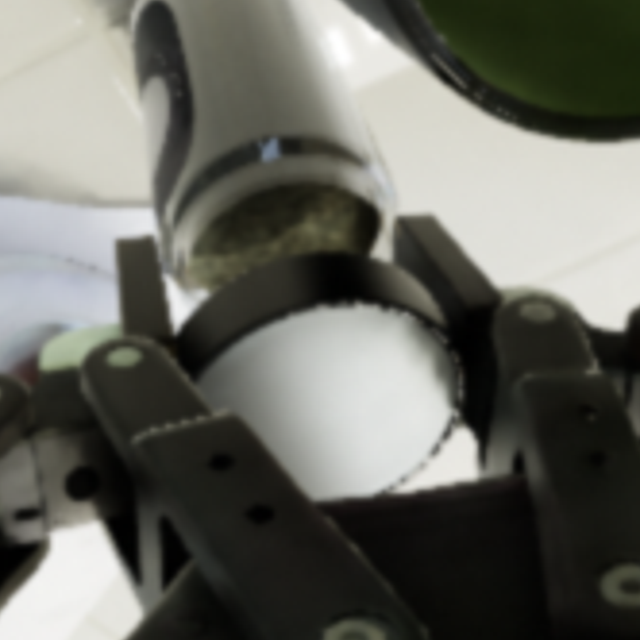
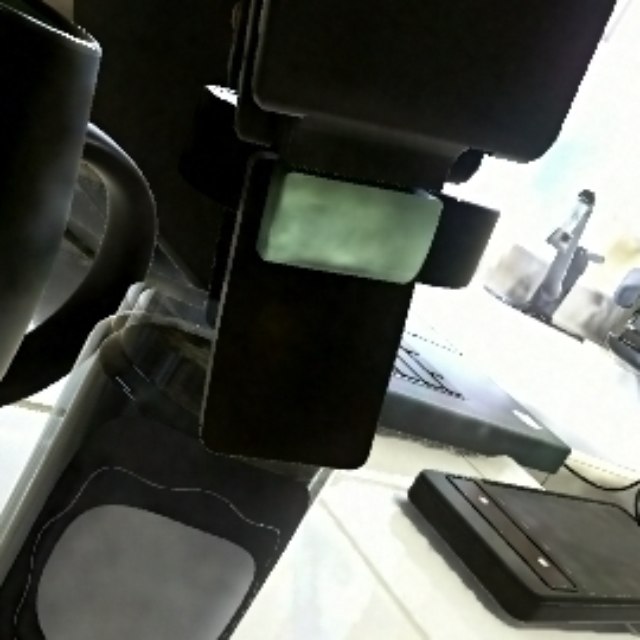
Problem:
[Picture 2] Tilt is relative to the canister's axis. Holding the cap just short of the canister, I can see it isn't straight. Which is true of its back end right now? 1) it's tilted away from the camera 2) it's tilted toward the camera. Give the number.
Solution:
2
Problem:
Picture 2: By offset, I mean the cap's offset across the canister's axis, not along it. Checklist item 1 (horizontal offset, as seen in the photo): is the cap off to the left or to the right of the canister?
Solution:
Right
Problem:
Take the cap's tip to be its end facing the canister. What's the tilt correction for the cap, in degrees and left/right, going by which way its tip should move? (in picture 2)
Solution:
9° left
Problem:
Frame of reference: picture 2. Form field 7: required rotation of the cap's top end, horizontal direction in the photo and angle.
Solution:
Right, 9°
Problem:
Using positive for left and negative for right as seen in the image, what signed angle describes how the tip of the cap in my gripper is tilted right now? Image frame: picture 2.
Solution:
-9°
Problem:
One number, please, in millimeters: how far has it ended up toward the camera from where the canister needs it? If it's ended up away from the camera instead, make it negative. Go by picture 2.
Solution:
+1.6 mm
